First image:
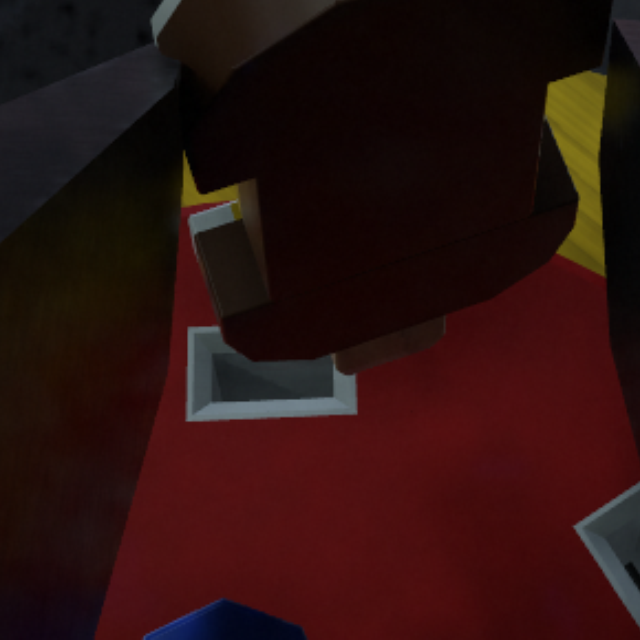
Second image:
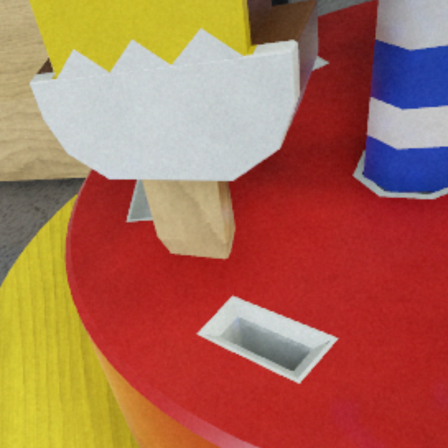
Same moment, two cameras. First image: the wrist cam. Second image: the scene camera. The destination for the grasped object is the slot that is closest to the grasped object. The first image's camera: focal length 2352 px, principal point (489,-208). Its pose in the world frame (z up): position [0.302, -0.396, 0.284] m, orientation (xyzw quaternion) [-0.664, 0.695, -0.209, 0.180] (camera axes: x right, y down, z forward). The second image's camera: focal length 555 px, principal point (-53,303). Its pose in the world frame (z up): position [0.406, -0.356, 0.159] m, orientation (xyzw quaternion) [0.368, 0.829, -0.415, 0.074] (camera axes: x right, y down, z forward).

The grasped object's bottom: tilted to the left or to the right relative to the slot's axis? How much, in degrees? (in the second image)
right, 1°
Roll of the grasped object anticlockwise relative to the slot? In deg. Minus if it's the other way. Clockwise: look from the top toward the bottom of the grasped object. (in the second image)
17
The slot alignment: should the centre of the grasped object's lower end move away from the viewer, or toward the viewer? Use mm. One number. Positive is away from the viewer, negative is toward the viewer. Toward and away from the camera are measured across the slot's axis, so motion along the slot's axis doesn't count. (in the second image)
-7.8
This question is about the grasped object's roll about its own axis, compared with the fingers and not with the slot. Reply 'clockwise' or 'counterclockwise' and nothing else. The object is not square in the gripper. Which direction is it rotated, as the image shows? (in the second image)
counterclockwise
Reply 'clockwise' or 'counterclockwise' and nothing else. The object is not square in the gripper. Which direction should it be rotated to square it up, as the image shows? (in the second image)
clockwise
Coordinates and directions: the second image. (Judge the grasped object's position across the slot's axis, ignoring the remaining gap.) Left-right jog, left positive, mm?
-6.0 mm
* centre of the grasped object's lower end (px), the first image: (386,354)
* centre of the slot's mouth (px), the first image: (271,370)
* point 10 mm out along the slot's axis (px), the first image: (265,330)
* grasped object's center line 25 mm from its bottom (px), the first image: (385,235)
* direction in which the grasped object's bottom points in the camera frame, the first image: [-0.04, 0.54, 0.84]
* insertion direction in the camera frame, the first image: [-0.03, 0.53, 0.85]
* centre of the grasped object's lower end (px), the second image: (199,253)
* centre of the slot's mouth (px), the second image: (263,336)
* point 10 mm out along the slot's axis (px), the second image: (258,286)
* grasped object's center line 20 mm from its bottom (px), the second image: (172,129)
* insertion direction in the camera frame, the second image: [0.43, 0.63, 0.64]
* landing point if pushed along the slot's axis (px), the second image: (208,297)
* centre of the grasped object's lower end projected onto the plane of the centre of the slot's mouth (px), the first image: (387,390)
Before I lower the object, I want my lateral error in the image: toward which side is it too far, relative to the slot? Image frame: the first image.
The right.
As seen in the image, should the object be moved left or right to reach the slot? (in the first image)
Left
